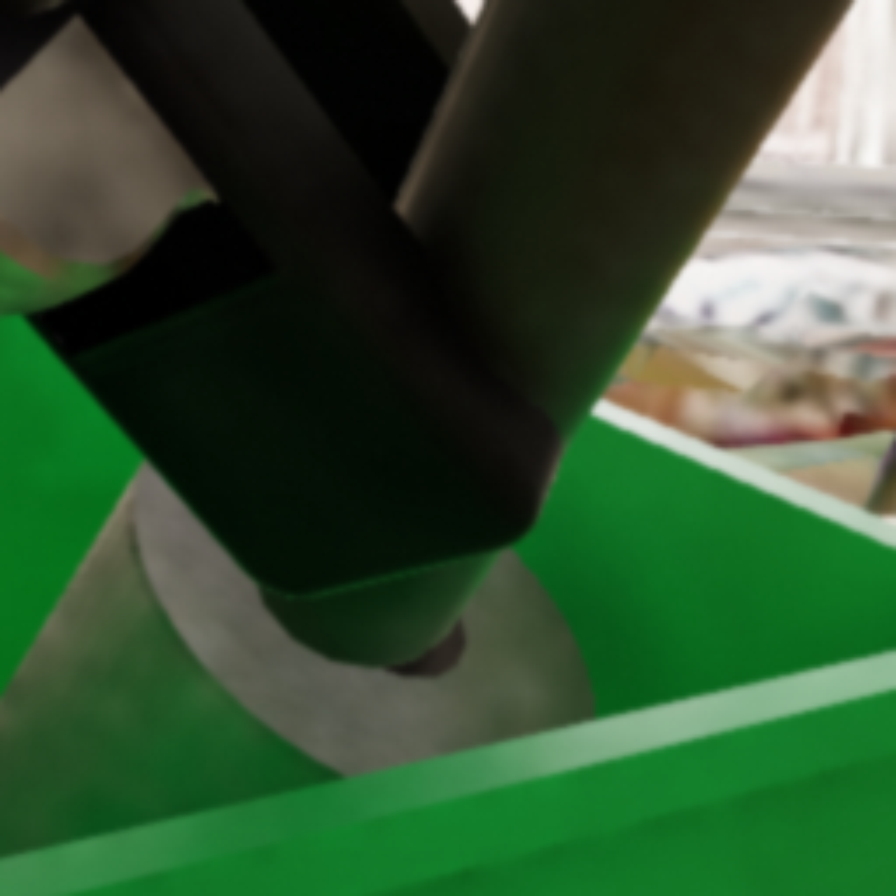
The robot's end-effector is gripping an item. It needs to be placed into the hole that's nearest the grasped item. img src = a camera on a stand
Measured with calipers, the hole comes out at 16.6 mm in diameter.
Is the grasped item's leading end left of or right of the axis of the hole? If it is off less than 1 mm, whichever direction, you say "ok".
Left
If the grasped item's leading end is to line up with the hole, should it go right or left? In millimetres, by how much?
Right, 2.1 mm
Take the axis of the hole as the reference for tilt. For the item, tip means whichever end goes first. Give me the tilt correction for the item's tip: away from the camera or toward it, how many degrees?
Toward the camera, 22°
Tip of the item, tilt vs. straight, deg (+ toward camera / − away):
-22°
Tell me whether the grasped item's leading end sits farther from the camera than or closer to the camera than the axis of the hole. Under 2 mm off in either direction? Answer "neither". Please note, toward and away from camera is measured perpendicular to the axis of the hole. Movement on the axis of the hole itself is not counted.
Closer
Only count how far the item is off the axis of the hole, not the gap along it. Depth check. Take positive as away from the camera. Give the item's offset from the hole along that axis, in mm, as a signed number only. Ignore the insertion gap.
-10.1
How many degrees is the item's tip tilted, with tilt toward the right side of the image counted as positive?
4°
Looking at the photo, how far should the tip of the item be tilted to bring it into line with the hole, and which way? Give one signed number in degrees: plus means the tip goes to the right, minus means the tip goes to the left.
-4°
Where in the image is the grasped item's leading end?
[352, 578]
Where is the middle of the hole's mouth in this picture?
[374, 595]
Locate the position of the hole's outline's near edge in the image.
[339, 647]
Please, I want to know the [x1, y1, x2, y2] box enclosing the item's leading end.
[245, 485, 454, 678]
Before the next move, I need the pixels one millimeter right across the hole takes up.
12.7
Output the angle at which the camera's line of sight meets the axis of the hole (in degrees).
57 deg
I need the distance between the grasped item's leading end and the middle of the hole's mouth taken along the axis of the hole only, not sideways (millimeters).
6.7 mm
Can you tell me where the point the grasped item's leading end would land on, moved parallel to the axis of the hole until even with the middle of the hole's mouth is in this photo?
[308, 641]
